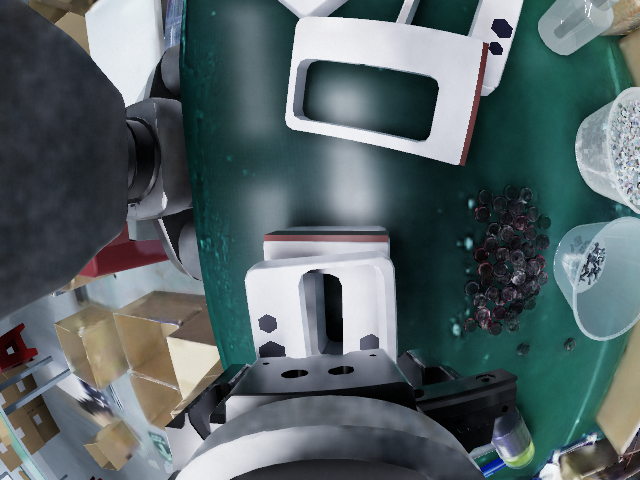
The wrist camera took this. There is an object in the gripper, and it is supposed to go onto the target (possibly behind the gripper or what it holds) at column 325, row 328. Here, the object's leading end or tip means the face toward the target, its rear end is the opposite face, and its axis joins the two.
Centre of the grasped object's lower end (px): [327, 351]
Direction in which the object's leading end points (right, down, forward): [0.01, -0.12, 0.99]
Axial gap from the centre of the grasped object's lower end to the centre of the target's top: 12.5 mm
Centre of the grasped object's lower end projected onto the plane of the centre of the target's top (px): [332, 339]
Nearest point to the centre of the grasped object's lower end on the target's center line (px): [320, 339]
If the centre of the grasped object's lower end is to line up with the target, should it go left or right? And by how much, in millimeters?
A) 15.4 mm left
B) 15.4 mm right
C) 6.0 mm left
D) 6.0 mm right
C
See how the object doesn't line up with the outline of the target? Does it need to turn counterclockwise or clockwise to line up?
clockwise
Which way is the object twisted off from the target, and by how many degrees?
Counterclockwise, 4°
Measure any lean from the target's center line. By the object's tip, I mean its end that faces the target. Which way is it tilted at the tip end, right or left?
left
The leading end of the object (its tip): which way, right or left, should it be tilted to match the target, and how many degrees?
Right, 11°
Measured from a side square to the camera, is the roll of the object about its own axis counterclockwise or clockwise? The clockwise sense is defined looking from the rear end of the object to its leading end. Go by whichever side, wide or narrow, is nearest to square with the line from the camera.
Counterclockwise
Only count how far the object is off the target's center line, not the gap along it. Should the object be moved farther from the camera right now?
No
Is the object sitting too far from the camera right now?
Yes
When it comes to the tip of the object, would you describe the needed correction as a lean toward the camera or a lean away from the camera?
Toward
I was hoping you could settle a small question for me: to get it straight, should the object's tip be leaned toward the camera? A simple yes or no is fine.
Yes
